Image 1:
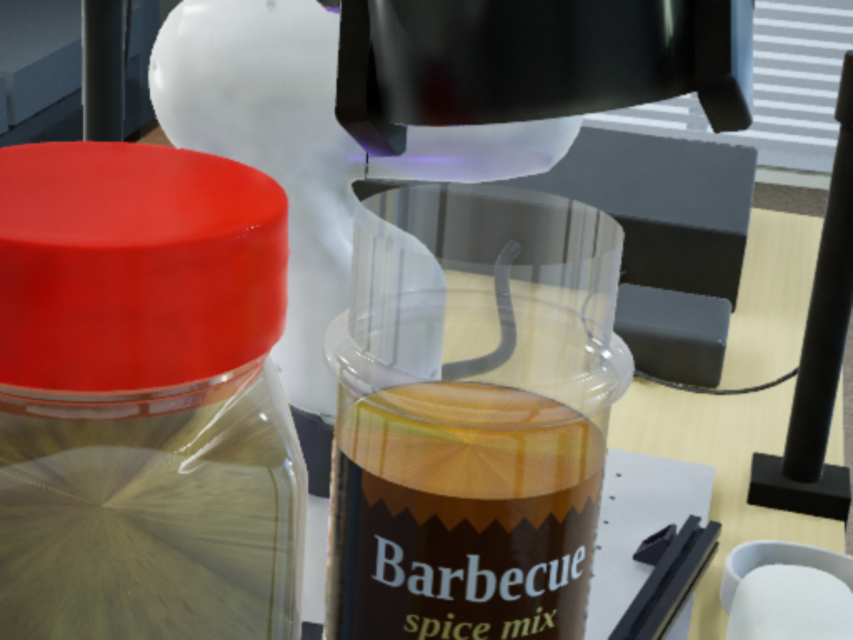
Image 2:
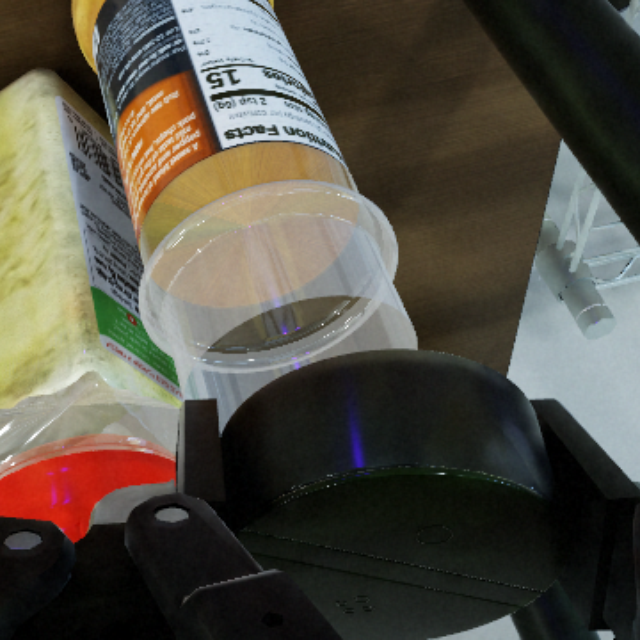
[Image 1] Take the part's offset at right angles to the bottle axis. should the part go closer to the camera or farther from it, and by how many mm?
closer to the camera, 2.8 mm
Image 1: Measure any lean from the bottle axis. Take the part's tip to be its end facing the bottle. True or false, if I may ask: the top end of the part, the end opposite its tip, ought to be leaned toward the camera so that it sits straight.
True
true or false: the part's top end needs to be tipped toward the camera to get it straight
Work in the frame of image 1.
true
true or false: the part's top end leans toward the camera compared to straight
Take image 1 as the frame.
false
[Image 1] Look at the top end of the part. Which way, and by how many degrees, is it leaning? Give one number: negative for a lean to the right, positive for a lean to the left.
+11.5°
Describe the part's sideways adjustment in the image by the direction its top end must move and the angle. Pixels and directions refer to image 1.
Right, 11.5°
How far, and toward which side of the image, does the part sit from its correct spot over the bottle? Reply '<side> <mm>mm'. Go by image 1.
right 7.3mm
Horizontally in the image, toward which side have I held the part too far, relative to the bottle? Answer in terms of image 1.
The right.
